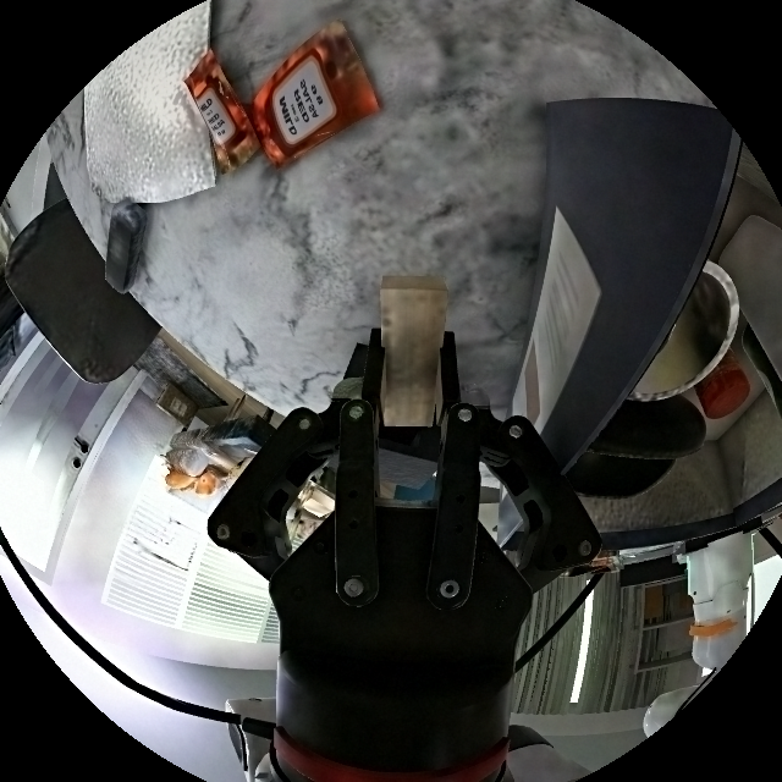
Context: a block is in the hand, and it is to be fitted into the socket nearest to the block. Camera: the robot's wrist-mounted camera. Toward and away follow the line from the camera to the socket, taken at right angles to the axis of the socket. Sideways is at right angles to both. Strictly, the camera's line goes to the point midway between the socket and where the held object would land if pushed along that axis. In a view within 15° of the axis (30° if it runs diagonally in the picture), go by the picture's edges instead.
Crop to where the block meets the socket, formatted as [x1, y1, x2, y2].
[320, 230, 610, 520]
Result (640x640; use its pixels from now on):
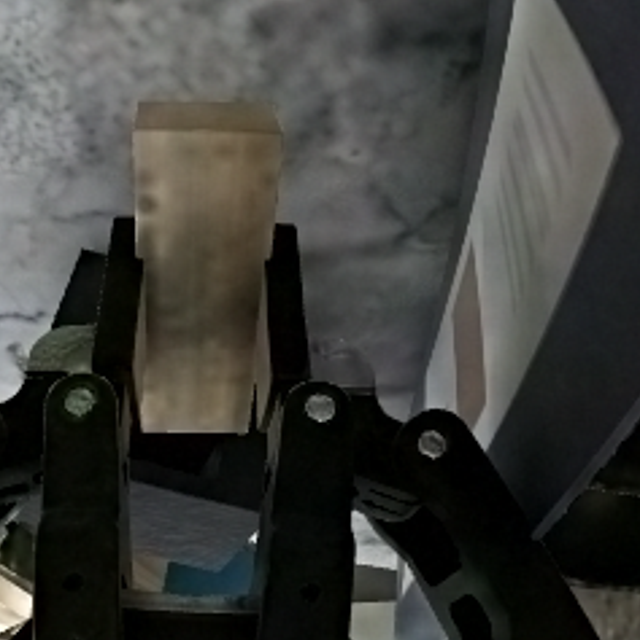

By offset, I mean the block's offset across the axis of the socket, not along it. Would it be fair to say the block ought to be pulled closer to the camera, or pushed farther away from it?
pushed

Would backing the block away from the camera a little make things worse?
No

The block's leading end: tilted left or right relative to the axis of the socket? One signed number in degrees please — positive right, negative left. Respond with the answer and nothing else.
15

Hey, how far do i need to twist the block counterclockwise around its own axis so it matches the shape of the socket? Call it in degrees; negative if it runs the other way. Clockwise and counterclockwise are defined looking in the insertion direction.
-9

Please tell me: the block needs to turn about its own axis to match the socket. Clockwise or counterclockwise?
Clockwise

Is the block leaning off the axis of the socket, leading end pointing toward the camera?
Yes

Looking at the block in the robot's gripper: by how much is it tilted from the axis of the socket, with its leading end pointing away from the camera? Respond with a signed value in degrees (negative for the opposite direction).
-8

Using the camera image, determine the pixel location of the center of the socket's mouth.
(173, 441)

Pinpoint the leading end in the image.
(194, 411)

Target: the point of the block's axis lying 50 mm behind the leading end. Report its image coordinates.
(202, 235)

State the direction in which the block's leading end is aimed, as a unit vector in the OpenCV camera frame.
[0.01, 0.74, 0.67]

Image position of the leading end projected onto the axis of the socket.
(196, 389)

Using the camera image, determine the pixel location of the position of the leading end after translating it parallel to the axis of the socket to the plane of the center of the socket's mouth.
(172, 460)
